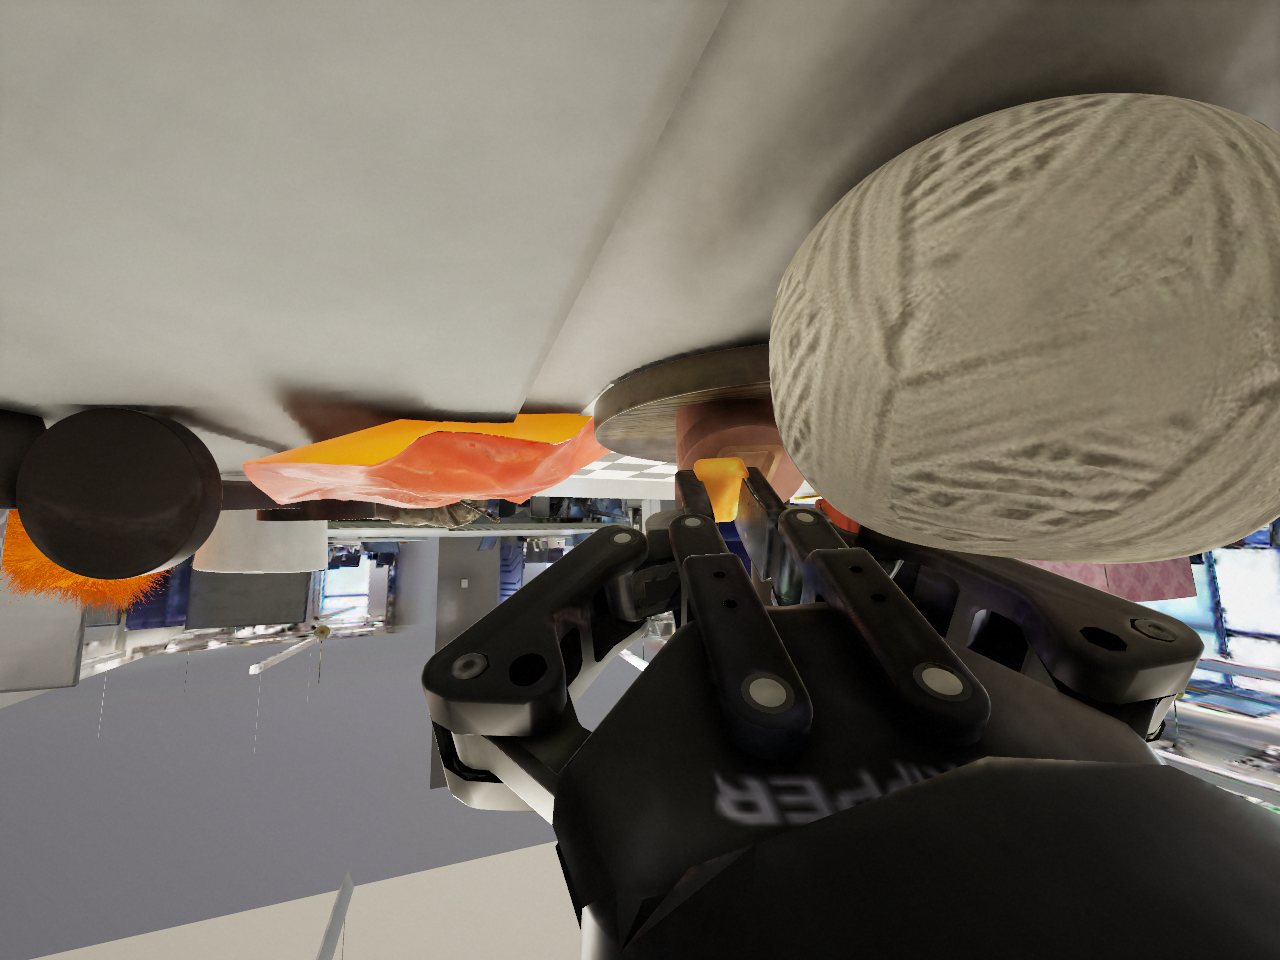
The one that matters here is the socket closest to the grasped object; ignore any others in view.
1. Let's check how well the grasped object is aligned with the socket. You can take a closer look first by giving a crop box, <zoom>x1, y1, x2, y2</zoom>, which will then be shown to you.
<zoom>600, 350, 830, 580</zoom>
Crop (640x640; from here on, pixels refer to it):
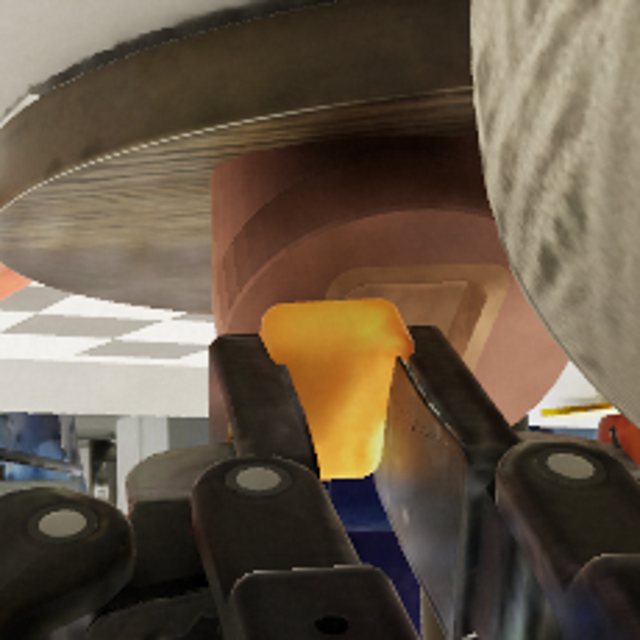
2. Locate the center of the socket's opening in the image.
(397, 351)
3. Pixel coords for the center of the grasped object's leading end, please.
(315, 362)
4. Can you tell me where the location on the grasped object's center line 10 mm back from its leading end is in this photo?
(329, 412)
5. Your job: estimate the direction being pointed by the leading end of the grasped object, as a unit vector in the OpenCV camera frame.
[-0.04, -0.60, 0.80]
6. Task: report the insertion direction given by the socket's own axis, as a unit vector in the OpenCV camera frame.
[-0.02, -0.69, 0.73]
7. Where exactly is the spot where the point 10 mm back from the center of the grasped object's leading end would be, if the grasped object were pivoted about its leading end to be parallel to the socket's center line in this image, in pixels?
(326, 419)
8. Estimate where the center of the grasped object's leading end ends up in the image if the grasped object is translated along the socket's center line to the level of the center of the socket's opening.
(307, 313)
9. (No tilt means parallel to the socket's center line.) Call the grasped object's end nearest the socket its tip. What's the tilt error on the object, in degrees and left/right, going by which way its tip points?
3° left
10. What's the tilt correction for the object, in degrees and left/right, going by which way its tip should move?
3° right
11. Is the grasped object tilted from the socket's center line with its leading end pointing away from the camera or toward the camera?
away
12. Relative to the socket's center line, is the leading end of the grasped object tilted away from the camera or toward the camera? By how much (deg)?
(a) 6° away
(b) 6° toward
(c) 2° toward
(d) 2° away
a
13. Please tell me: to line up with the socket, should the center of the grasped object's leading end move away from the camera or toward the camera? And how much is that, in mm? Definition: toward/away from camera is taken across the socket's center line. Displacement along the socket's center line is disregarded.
away, 10.0 mm
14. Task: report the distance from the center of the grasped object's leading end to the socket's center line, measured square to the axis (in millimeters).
14.5 mm
